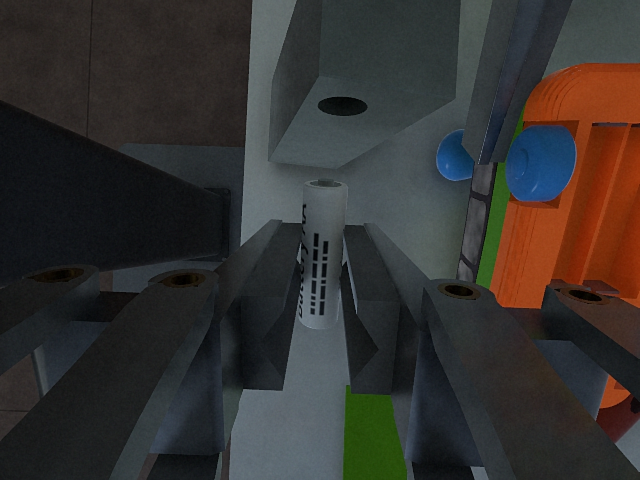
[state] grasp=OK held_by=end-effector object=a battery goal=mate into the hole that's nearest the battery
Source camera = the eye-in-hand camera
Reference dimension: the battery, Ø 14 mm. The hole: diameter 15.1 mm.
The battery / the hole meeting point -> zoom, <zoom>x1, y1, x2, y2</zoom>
<zoom>210, 30, 510, 330</zoom>
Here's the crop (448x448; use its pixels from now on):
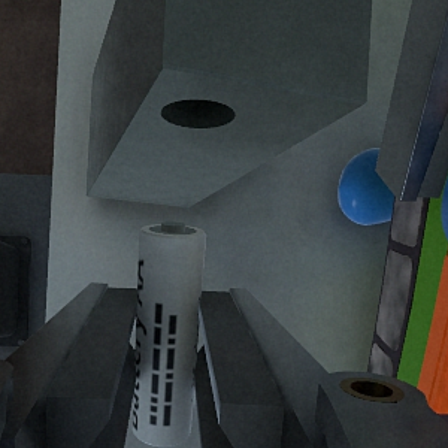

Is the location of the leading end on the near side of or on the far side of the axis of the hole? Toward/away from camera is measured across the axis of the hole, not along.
far side

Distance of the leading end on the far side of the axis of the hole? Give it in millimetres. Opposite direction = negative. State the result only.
3.0

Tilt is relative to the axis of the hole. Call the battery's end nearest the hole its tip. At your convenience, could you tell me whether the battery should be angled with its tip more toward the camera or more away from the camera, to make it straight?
Away

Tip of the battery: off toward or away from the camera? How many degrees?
Toward, 20°
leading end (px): [173, 223]
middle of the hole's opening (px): [197, 114]
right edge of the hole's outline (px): [235, 116]
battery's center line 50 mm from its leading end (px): [161, 431]
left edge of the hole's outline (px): [160, 113]
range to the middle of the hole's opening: 11.2 cm
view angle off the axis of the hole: 69°
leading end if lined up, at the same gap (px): [192, 222]
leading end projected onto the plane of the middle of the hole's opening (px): [178, 119]
